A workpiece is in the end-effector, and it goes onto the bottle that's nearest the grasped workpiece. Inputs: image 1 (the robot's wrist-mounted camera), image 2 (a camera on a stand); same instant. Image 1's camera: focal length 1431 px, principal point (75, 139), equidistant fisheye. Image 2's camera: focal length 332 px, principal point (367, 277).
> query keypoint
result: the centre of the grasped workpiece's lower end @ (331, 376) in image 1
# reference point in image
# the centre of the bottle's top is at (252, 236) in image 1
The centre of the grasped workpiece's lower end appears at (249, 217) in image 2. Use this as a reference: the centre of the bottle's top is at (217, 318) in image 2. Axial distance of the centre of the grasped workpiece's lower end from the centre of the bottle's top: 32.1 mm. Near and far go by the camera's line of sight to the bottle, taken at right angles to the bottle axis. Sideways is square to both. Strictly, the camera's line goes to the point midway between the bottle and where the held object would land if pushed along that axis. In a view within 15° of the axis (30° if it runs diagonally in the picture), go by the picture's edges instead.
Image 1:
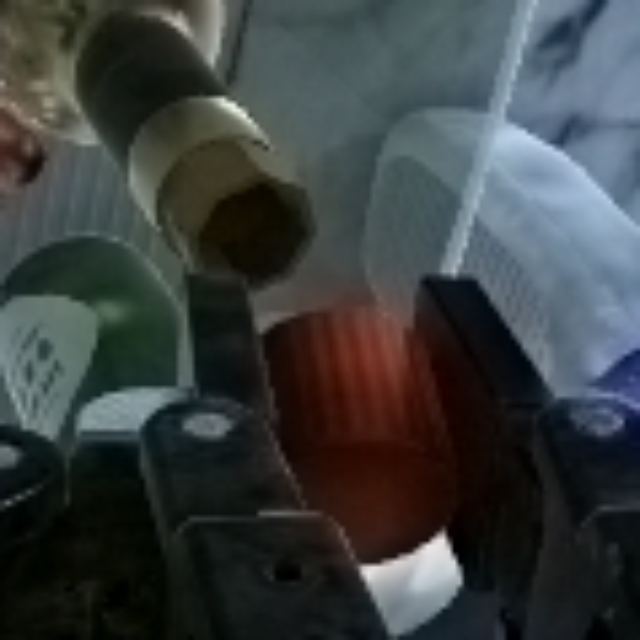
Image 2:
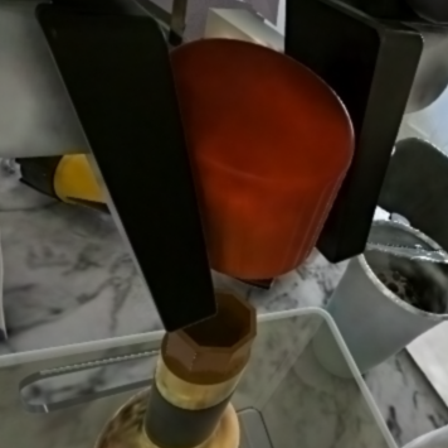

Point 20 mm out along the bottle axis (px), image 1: (306, 314)
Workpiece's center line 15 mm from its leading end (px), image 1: (349, 476)
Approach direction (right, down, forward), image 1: [-0.23, -0.42, 0.88]
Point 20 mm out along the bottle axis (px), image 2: (237, 260)
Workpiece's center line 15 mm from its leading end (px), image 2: (265, 153)
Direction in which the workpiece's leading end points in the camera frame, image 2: [-0.43, 0.40, 0.81]
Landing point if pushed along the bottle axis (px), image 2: (212, 323)
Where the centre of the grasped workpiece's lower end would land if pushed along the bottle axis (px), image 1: (241, 243)
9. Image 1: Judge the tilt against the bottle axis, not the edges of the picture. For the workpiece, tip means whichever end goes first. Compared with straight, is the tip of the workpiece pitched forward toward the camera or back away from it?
The tip is pitched forward toward the camera.
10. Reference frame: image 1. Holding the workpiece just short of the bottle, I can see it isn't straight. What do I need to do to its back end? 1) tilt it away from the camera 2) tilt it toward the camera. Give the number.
2
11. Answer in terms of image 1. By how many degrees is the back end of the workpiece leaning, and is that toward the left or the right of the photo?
17°, toward the left.
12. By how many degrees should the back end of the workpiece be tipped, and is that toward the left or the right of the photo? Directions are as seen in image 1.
17°, toward the right.
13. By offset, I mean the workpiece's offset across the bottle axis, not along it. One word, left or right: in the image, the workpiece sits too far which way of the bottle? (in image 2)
left
